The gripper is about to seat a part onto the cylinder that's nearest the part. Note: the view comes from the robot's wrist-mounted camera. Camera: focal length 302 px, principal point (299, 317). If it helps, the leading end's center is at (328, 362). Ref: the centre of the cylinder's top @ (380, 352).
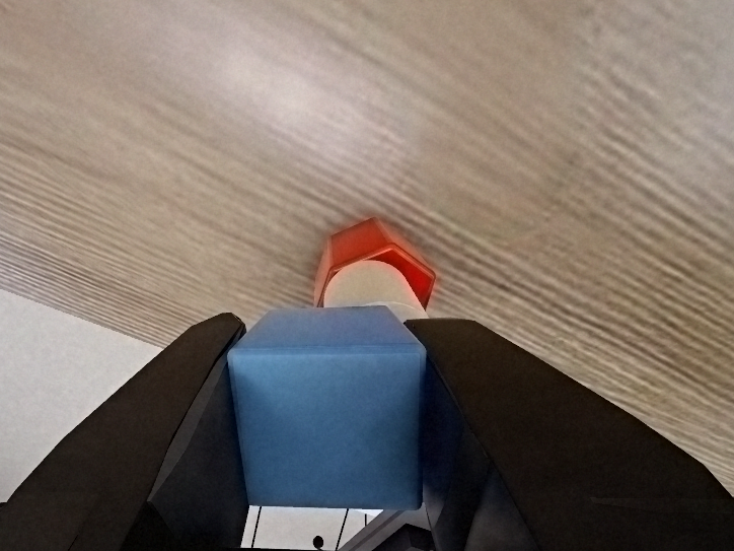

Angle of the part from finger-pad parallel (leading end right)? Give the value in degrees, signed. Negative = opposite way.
0
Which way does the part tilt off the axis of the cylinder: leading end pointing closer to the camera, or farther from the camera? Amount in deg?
Farther, 17°
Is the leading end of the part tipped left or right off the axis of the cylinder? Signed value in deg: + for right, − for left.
-1
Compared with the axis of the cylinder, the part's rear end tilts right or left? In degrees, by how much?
Right, 1°
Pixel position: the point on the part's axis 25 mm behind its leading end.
(327, 418)
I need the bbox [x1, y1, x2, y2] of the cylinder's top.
[324, 302, 438, 393]
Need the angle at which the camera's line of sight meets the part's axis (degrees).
22°
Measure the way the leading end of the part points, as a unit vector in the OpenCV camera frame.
[0.10, -0.23, 0.97]
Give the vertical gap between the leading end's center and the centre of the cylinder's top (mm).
4.3 mm
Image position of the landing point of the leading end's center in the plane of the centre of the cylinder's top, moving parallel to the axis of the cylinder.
(328, 352)
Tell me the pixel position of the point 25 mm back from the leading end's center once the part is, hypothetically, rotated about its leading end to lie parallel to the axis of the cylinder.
(330, 451)
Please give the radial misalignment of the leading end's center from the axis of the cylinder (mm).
13.3 mm
